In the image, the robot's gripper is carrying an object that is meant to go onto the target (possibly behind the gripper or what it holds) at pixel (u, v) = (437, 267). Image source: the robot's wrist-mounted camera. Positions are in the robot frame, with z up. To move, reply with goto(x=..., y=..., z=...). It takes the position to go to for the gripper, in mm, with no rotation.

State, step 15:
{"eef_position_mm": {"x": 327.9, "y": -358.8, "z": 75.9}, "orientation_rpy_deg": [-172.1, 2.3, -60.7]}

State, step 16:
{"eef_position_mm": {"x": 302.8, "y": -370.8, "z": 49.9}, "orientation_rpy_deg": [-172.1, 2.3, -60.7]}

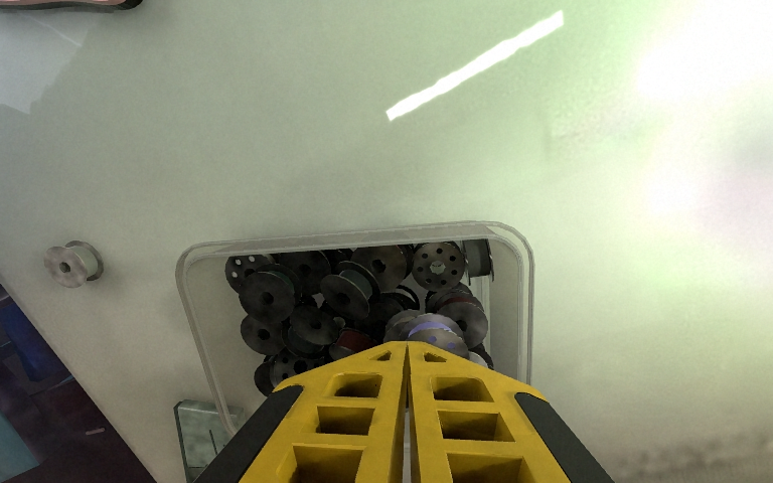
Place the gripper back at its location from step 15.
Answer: goto(x=327.9, y=-358.8, z=75.9)

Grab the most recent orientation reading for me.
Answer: [-172.1, 2.3, -60.7]
